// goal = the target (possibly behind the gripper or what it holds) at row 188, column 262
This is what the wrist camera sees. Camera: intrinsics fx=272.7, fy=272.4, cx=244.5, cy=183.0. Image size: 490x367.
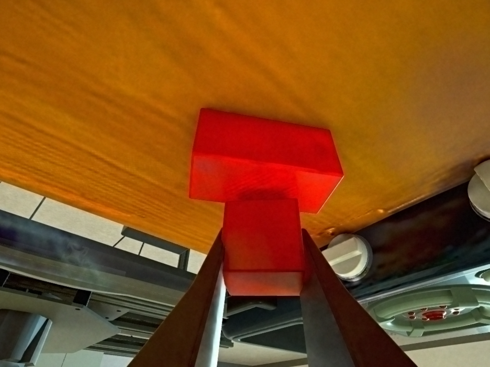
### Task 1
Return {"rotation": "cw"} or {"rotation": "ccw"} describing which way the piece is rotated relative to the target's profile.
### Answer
{"rotation": "ccw"}

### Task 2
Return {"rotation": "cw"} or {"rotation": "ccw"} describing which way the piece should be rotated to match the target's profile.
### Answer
{"rotation": "cw"}

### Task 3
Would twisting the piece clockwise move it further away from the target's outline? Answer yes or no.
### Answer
No

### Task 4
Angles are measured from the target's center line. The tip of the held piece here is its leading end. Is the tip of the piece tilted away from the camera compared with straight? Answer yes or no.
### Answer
no

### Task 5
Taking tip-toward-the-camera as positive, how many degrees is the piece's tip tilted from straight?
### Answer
3 degrees

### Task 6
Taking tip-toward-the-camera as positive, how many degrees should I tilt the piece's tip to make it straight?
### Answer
-3 degrees

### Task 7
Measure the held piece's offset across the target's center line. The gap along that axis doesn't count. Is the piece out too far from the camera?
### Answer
Yes

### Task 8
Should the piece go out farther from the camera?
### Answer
No

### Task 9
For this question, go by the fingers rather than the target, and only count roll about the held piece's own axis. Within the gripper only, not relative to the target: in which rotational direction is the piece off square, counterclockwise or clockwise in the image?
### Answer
Counterclockwise

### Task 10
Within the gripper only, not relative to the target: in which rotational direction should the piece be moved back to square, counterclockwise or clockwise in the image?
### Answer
Clockwise

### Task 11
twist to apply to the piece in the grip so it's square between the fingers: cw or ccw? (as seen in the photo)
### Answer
cw
